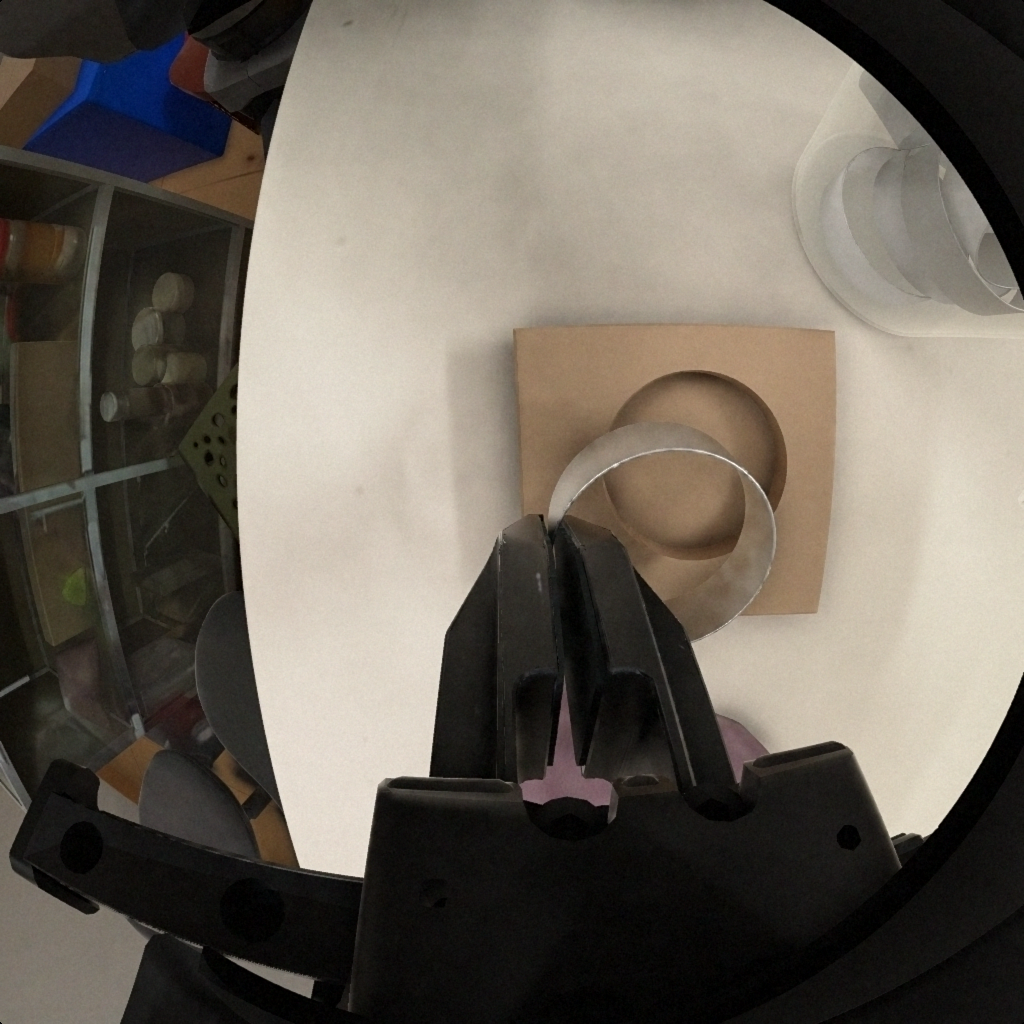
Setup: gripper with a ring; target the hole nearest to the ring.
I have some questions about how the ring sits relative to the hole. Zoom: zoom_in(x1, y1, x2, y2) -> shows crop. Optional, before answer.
zoom_in(470, 210, 950, 690)
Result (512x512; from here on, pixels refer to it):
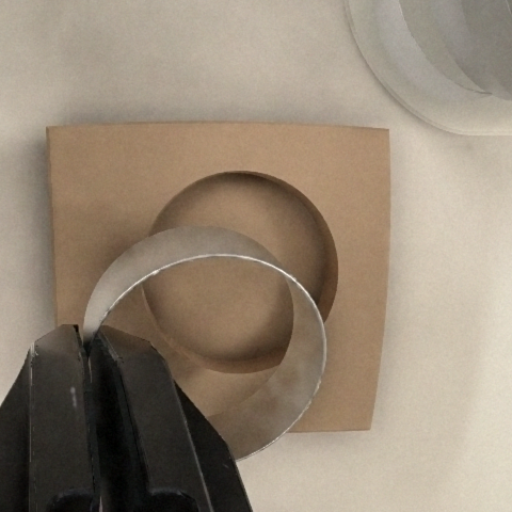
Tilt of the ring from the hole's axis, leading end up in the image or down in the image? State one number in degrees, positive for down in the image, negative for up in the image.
-12.6
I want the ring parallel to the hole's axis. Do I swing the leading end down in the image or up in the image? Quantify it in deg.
Down, 12.6 degrees
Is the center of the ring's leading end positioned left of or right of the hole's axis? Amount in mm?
Left, 12.8 mm
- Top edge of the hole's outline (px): (246, 170)
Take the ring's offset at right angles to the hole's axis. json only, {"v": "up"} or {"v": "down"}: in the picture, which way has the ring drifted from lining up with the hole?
{"v": "down"}
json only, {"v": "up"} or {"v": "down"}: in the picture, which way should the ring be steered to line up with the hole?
{"v": "up"}
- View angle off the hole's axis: 12.7 degrees
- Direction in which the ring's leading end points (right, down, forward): [0.06, -0.44, 0.89]
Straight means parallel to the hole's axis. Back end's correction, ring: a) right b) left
b
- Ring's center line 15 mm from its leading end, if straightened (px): (199, 352)
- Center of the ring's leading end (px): (193, 332)
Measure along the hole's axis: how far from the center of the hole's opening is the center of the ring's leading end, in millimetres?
Hard to tell when looking along the axis: about 8 to 22 mm. A look from the side would help.
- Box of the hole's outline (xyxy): [140, 170, 338, 373]
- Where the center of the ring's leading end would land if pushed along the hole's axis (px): (188, 314)
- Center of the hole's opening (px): (242, 274)
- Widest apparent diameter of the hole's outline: 203 px
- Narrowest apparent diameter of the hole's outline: 197 px
